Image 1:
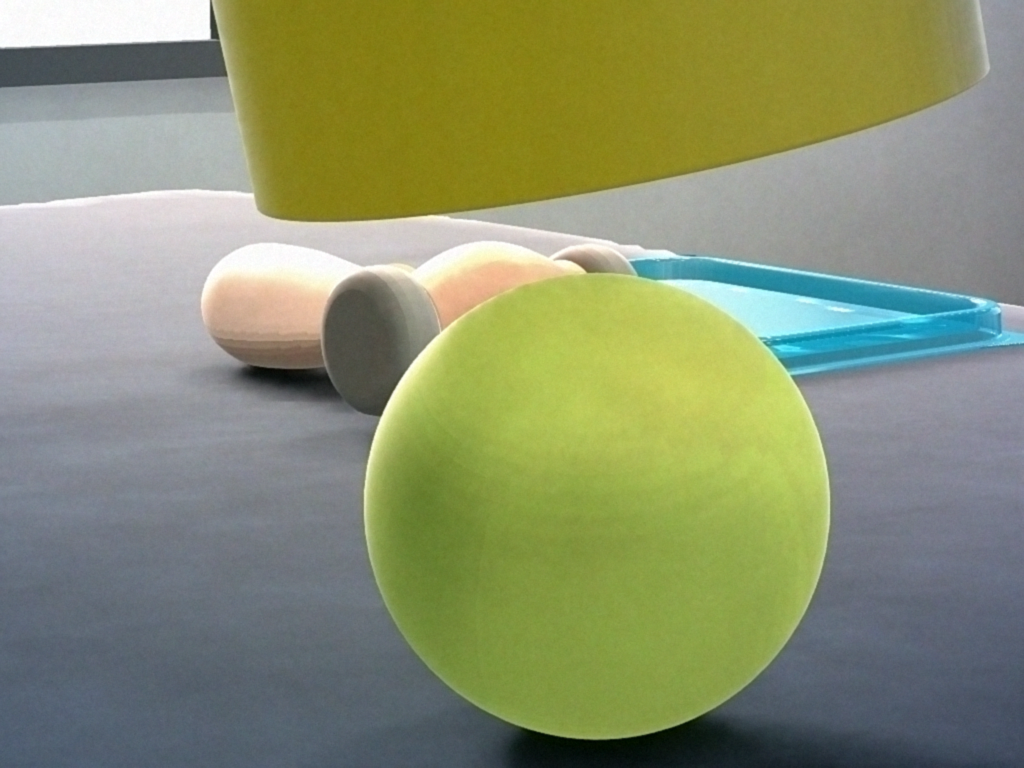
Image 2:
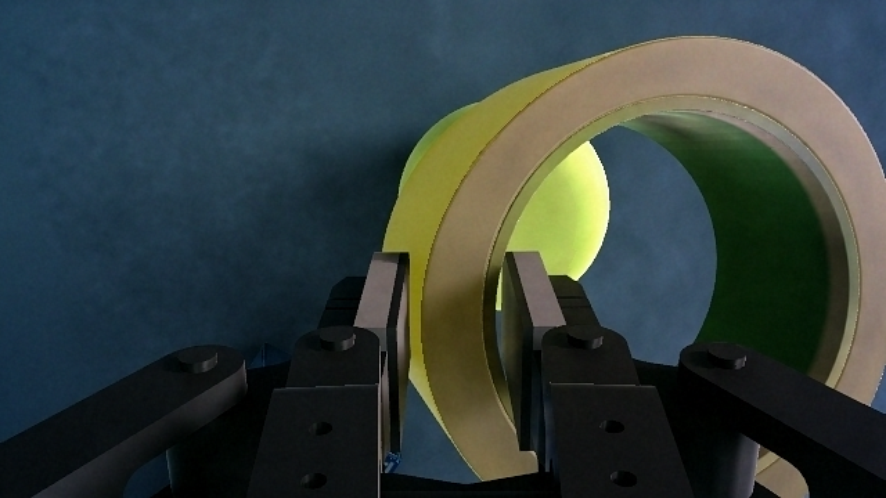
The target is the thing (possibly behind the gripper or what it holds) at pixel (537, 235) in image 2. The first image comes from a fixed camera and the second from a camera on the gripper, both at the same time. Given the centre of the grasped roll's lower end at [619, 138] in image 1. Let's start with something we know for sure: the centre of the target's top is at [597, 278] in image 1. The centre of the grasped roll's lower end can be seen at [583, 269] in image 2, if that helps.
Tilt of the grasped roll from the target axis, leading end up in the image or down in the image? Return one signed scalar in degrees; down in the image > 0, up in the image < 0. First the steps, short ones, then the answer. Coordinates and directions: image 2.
Leading end at [583, 269]
30 mm back along its center line: [636, 287]
If it were straight, that would be at [636, 313]
The difference has a component of 24.3 px up in the image
At about 4.25 px/mm, that's 24.3 / 4.25 = 5.7 mm
Its tail end leans asin(5.7 / 30) = 11° that way, so its leading end points down in the image
Final answer: 11
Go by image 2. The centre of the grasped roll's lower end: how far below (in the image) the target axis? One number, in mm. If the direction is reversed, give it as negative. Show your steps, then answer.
Leading end at [583, 269], target at [537, 235]
Gap along the axis ≈ 18.7 mm
Pushed straight on, it lands at [556, 247]
Its miss has a component of 13.5 px down in the image
Scale that way ≈ 3.47 px/mm
Offset = 13.5 / 3.47 = 3.9 mm
Final answer: 3.9
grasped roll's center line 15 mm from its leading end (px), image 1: [599, 31]
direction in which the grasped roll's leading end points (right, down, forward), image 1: [0.19, 0.96, 0.19]
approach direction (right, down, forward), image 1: [0.00, 0.99, 0.17]
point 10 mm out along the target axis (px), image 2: [550, 245]
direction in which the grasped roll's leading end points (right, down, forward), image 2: [-0.22, -0.11, 0.97]
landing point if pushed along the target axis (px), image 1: [618, 272]
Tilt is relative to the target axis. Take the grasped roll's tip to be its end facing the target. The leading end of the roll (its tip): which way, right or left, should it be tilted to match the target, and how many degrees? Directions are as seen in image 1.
Left, 11°
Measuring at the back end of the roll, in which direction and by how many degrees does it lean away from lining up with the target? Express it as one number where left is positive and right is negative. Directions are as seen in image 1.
+11°
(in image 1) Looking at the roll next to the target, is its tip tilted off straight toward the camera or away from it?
Its tip is tilted off away from the camera.
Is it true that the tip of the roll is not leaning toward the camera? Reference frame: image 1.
Yes
